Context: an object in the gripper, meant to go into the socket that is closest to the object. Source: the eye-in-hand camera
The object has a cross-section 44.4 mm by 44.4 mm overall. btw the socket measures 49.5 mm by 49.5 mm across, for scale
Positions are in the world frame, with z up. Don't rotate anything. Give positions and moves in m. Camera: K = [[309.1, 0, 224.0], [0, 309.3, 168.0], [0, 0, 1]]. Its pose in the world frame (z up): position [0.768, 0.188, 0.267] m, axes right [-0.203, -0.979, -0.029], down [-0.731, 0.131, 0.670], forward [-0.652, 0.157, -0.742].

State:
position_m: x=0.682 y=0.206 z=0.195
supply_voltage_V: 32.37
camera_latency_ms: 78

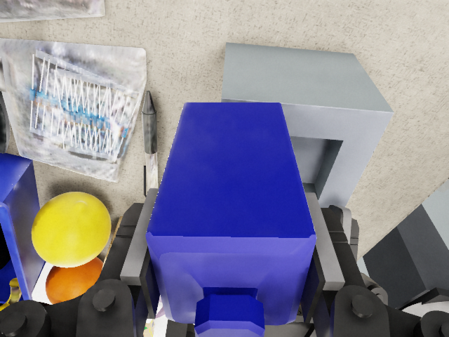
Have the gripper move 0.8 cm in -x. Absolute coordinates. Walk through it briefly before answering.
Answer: Now at x=0.682 y=0.206 z=0.195
Move by x=-0.008 y=0.000 z=0.000
x: 0.682 - 0.008 = 0.674
y: 0.206 + 0.000 = 0.206
z: 0.195 + 0.000 = 0.195
=> x=0.674 y=0.206 z=0.195
